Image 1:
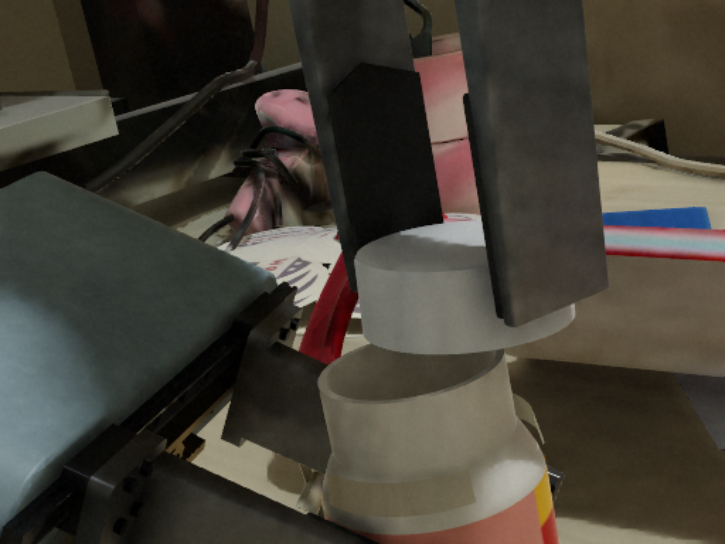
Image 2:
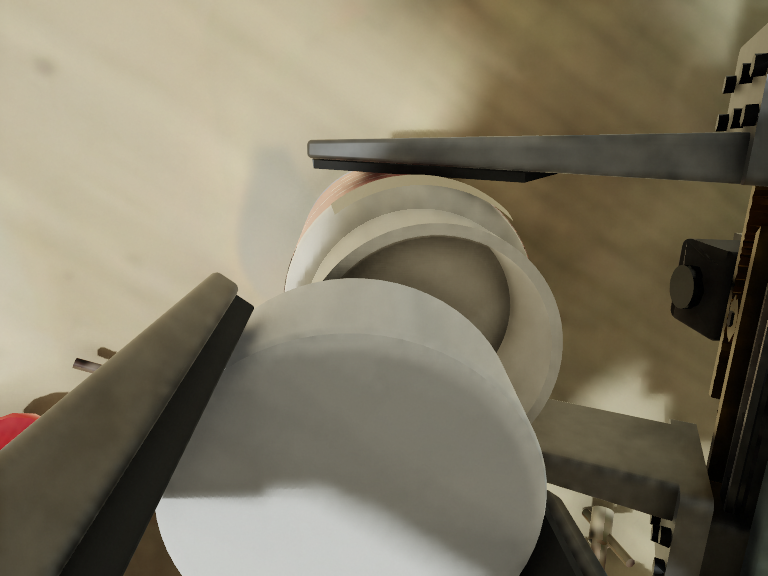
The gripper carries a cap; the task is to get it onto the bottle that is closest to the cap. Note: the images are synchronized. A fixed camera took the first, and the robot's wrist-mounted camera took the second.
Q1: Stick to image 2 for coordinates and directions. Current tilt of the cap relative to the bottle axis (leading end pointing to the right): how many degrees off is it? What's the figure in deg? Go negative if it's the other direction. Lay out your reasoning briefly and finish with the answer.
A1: Leading end at (356, 429)
10 mm back along its center line: (353, 467)
If it were straight, that would be at (358, 463)
The difference has a component of 5.6 px to the left
At about 6.77 px/mm, that's 5.6 / 6.77 = 0.8 mm
Its rear end leans asin(0.8 / 10) = 5° that way, so its leading end points to the right
Final answer: +5
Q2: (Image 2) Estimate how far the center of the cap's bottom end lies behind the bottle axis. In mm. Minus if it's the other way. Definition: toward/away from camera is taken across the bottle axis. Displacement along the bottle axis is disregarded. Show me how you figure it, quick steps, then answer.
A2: Image 2: leading end at (356, 429), bottle at (432, 356)
Image 1: leading end at (468, 320), bottle at (410, 363)
Let g be the gap along the axis, d the offset away from image 2's camera, and s the offset to the right in image 2
s ≈ -15.5 mm
In image 2 it looks 5.7 mm out along the axis: 0.41 g + 0.89 d + 0.17 s = 5.7
In image 1 it looks 7.5 mm out along the axis: 0.94 g + 0.34 d + 0.04 s = 7.5
Solving: g = 6.3 mm, d = 6.5 mm
Final answer: +6.5
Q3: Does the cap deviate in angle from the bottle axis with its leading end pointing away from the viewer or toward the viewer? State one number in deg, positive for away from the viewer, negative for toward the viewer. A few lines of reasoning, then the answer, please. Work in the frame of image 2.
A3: If it were straight, the cap would be seen about 30° from end-on
It's seen about 33° from end-on
Its rear end leans 33 - 30 = 3° away from the viewer, so its leading end points toward the viewer
Final answer: -3
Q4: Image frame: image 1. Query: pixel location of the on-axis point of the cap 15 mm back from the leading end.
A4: (462, 261)
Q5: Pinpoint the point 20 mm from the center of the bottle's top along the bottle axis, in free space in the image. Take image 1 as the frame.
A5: (394, 287)
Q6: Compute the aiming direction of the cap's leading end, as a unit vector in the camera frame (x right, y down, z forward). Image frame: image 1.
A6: [0.11, 0.96, 0.24]
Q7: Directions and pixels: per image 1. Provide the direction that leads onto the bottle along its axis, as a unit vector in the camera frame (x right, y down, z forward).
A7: [0.20, 0.94, 0.27]
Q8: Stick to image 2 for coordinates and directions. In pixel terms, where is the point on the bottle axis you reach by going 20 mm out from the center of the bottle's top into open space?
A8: (457, 411)
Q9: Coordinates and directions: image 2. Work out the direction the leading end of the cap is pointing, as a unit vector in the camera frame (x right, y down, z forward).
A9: [-0.02, -0.32, 0.95]
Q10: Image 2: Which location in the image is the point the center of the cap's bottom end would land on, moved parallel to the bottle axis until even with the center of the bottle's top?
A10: (354, 410)
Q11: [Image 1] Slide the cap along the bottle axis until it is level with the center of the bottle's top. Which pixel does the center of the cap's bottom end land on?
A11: (472, 344)
